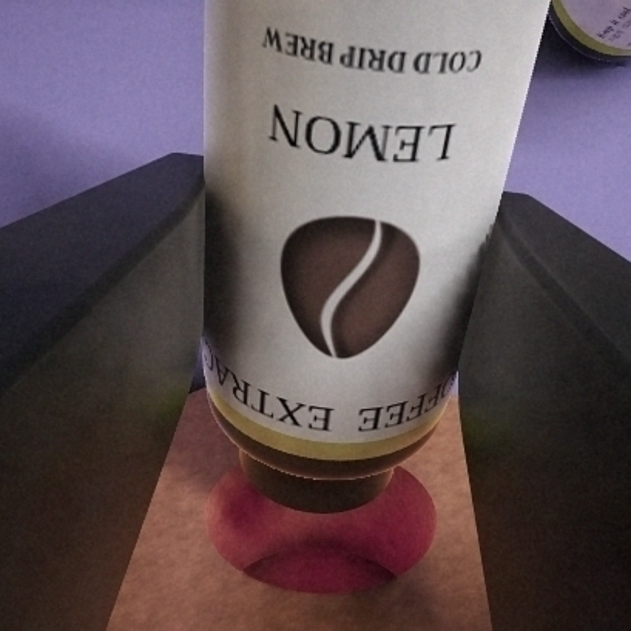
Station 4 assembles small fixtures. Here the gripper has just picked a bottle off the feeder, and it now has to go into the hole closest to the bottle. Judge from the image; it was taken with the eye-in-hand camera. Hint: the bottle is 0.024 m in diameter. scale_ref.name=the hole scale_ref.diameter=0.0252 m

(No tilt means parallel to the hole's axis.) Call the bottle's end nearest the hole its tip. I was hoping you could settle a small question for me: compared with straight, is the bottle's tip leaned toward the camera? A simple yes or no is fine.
No
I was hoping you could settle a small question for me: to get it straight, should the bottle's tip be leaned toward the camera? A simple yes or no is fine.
Yes
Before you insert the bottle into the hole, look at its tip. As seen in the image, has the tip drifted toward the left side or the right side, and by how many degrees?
The left side, 4 degrees
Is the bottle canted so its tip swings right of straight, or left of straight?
Left
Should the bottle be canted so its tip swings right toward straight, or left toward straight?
Right
